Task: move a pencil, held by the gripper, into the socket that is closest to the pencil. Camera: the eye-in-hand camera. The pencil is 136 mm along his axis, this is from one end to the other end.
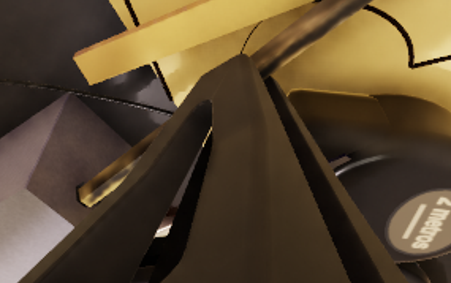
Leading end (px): (87, 195)
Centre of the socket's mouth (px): (84, 194)
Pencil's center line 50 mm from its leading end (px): (203, 108)
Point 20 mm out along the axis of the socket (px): (131, 170)
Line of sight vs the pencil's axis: 45 deg
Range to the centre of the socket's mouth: 14.1 cm
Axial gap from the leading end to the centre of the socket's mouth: 2 mm
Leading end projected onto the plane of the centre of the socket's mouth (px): (83, 197)
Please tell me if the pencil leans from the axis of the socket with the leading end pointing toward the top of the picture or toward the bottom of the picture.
Down
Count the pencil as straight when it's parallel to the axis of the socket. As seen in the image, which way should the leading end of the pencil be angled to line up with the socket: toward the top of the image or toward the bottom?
top
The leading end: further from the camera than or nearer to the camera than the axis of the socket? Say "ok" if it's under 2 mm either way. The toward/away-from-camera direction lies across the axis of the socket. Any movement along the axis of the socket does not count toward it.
ok
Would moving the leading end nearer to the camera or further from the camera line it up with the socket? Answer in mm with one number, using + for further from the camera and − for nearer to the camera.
1
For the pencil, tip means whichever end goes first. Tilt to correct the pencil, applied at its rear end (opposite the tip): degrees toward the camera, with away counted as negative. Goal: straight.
-3°
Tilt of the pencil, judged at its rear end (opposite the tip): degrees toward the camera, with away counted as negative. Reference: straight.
3°
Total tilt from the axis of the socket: 8 deg
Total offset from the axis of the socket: 1 mm
